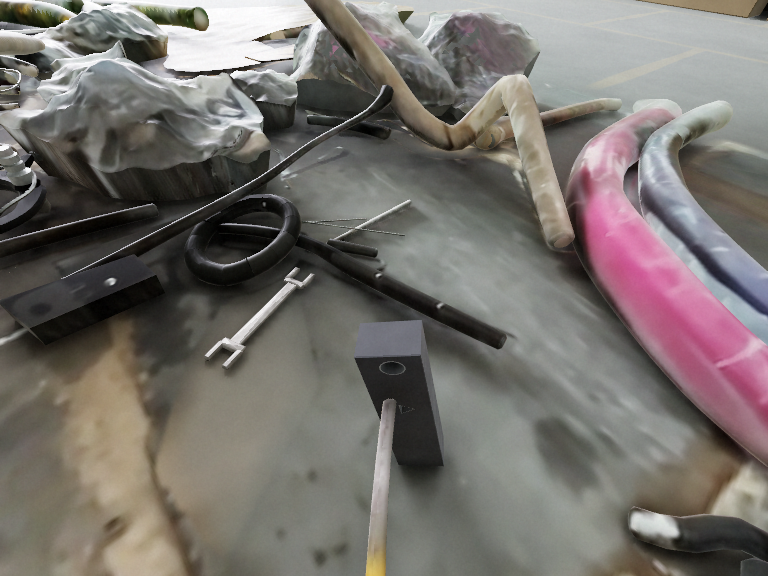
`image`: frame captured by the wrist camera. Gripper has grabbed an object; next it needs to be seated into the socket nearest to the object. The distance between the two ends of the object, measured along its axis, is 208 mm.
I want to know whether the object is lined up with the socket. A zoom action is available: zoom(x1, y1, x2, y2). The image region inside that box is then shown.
zoom(310, 350, 440, 480)
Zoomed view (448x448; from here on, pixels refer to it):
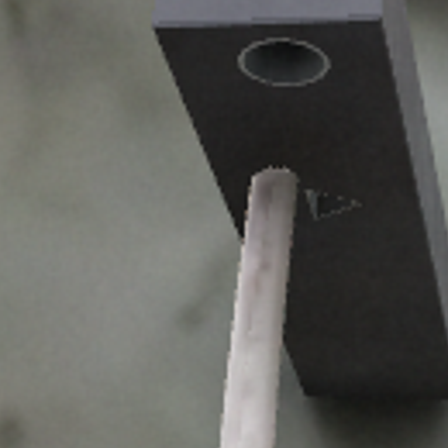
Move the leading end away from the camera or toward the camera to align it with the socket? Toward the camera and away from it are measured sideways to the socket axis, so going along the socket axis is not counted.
Toward
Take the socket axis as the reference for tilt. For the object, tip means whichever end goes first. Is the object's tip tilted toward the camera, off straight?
Yes.
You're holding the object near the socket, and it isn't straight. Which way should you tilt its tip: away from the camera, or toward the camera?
away
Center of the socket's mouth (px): (283, 62)
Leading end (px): (275, 172)
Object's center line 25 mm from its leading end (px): (252, 417)
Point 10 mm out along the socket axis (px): (275, 146)
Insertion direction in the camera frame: [0.10, -0.69, 0.71]
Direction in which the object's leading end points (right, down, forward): [0.10, -0.73, 0.68]
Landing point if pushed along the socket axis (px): (281, 111)
